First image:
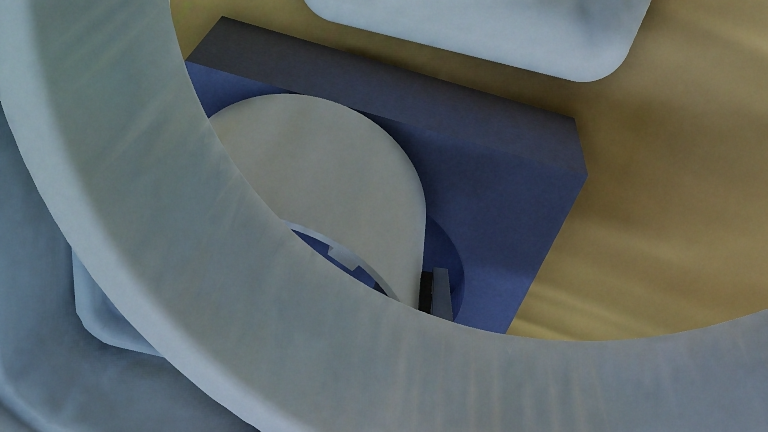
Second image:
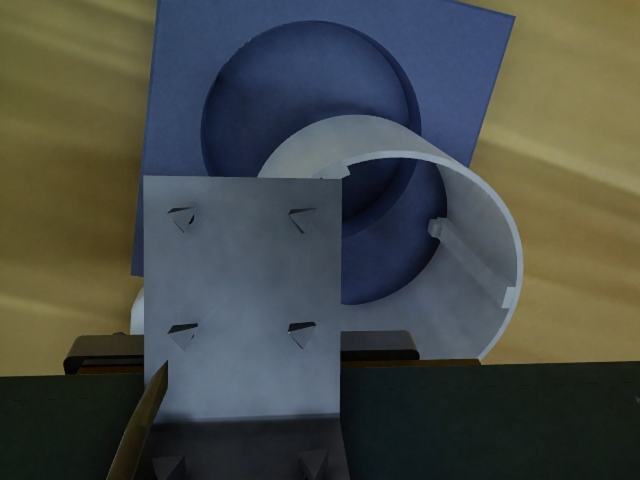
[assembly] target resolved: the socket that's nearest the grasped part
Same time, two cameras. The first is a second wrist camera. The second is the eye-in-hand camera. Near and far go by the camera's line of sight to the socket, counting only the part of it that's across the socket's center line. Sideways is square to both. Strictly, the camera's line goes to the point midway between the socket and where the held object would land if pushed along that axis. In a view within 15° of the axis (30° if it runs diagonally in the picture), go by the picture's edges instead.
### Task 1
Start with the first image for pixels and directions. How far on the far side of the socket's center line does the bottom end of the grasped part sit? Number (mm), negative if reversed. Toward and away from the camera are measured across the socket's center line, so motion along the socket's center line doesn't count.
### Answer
-27.3
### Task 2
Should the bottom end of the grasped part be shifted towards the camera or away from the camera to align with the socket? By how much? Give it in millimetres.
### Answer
27.3 mm away
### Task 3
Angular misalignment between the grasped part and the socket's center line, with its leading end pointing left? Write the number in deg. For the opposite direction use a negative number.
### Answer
1
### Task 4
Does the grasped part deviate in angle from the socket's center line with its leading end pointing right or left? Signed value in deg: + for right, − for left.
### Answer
-1
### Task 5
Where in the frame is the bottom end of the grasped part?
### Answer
[300, 210]
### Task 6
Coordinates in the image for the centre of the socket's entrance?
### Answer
[345, 281]
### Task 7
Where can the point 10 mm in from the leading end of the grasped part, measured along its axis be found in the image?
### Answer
[294, 227]
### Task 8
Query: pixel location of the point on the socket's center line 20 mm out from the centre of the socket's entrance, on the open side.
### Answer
[336, 320]
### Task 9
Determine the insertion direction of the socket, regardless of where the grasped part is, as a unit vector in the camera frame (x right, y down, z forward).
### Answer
[0.11, -0.58, 0.81]
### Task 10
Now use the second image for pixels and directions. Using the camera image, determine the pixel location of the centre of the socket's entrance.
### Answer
[313, 140]
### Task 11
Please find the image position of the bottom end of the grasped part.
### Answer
[351, 219]
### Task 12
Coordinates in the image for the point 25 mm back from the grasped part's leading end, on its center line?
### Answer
[363, 242]
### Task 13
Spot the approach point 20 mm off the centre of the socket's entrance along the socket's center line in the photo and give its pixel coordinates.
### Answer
[319, 150]
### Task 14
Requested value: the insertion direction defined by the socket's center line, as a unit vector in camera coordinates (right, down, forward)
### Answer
[-0.12, -0.35, 0.93]
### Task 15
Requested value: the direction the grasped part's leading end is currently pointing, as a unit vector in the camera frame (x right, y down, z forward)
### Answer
[-0.10, -0.37, 0.92]
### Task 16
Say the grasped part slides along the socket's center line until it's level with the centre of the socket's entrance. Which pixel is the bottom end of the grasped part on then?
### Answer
[350, 217]
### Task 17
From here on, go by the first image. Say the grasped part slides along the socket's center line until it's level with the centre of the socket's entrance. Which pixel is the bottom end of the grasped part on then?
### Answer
[301, 205]
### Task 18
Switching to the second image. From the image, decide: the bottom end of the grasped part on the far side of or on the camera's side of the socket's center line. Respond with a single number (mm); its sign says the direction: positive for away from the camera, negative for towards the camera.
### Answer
34.7
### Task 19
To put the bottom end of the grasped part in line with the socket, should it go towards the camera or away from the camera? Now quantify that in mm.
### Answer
34.7 mm towards
